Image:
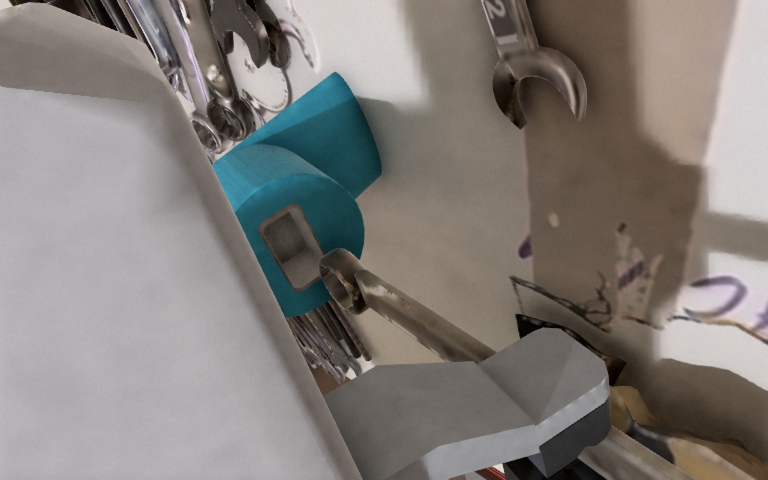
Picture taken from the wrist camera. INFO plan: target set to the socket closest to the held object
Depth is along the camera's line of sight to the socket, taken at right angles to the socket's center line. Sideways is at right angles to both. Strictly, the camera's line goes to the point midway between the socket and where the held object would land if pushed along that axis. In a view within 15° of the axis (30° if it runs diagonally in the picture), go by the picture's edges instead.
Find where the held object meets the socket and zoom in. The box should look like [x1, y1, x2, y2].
[270, 160, 530, 420]
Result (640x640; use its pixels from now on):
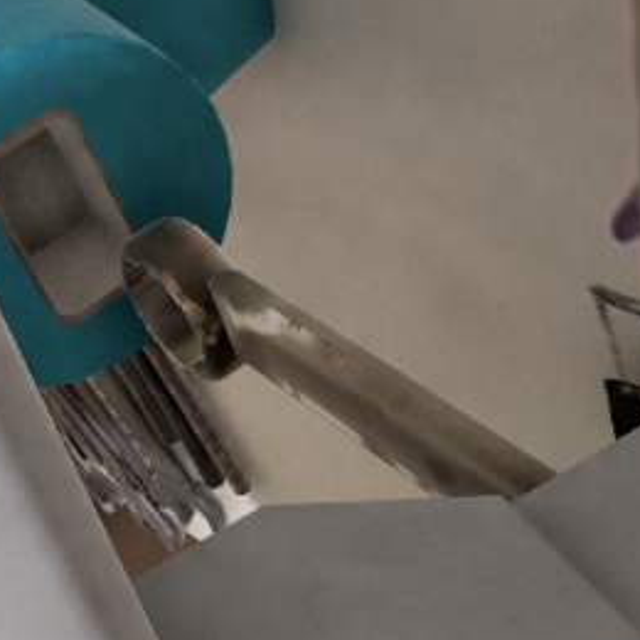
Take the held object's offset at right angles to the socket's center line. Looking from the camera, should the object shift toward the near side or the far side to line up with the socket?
Near side
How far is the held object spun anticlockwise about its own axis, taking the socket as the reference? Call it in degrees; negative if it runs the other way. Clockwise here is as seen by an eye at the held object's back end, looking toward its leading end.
-4.2
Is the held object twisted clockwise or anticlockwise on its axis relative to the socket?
clockwise
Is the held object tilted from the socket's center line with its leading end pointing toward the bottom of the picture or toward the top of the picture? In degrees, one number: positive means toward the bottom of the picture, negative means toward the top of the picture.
+6.9
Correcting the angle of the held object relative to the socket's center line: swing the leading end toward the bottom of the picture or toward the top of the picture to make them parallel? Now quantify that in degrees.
up, 6.9°
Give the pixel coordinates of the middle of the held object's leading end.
[146, 272]
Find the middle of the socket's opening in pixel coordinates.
[65, 220]
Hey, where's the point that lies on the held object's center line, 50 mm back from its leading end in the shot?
[378, 420]
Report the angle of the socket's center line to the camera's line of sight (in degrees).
32.7°
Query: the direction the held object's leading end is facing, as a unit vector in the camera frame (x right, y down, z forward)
[-0.58, -0.28, 0.77]
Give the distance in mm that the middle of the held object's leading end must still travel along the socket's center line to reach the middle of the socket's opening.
2.3 mm
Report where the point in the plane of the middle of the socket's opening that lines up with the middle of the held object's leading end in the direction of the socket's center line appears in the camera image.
[139, 265]
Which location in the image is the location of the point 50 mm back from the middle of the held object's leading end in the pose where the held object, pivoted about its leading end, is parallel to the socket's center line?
[343, 463]
